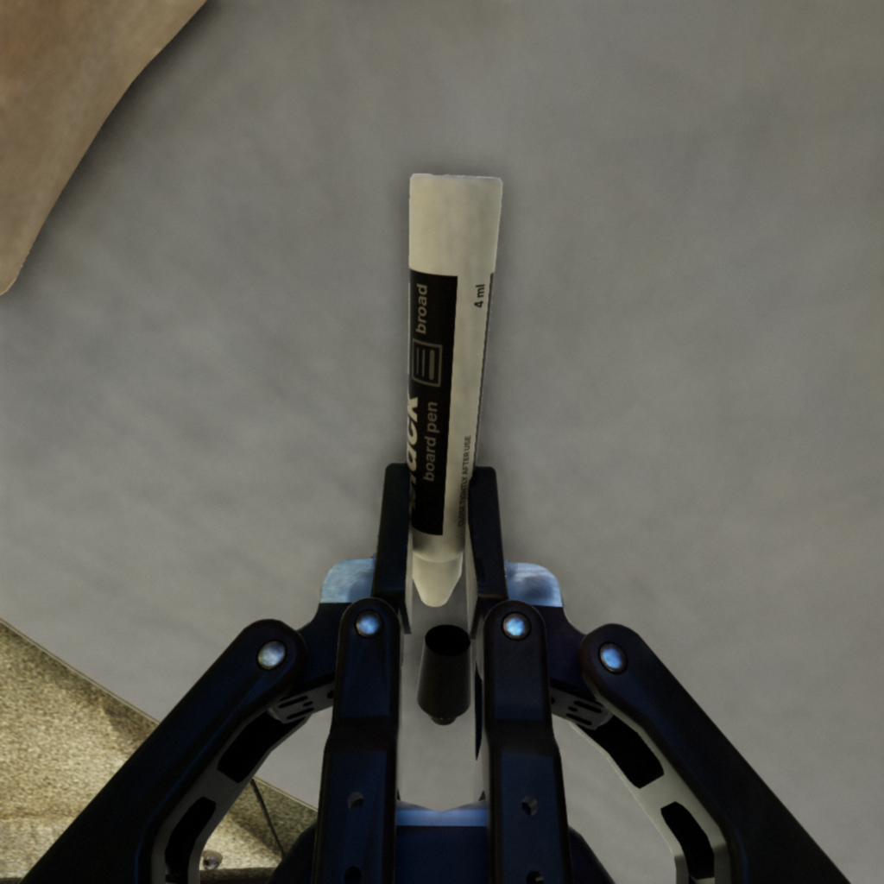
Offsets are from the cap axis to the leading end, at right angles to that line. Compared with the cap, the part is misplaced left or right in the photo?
Left
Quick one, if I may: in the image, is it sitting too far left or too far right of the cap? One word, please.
left
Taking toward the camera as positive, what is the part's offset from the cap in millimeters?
7.0 mm
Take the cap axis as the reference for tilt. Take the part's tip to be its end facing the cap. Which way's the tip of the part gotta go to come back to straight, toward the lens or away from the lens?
Toward
